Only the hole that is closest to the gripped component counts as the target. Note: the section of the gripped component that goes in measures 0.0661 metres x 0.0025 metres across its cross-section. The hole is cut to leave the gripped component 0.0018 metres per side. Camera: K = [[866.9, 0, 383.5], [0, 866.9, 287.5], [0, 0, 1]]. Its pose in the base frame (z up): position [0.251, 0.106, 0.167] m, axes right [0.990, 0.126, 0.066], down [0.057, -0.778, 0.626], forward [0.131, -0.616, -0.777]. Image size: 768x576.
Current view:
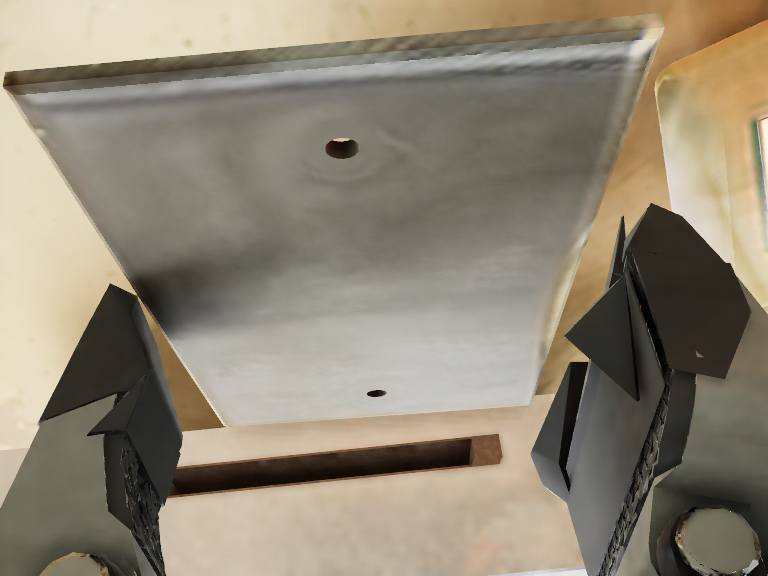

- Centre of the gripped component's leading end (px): [377, 411]
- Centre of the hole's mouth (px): [318, 467]
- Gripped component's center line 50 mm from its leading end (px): [366, 310]
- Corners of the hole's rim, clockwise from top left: [164, 470], [471, 438], [475, 464], [162, 496]
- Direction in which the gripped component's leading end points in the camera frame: [0.03, 0.45, 0.89]
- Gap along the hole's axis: 14.9 mm
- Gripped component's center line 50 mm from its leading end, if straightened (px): [361, 279]
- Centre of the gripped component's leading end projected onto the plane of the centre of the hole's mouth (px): [380, 440]

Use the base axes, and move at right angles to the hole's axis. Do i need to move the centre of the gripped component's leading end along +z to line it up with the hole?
Yes

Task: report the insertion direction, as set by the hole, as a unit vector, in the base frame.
[0.18, -0.94, -0.29]

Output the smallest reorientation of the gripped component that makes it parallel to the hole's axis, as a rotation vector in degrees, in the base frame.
[-7, -1, 0]

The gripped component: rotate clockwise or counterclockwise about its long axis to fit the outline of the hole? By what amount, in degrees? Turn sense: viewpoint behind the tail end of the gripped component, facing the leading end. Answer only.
Counterclockwise, 2°

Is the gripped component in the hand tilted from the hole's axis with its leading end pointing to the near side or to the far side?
Far side

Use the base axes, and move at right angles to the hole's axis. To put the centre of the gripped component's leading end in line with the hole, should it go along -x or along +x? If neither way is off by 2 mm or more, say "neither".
-x

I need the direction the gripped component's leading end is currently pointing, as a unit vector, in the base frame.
[0.17, -0.90, -0.41]

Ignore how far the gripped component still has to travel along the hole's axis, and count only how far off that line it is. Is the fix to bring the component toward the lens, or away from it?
Toward the lens, 3.3 mm.
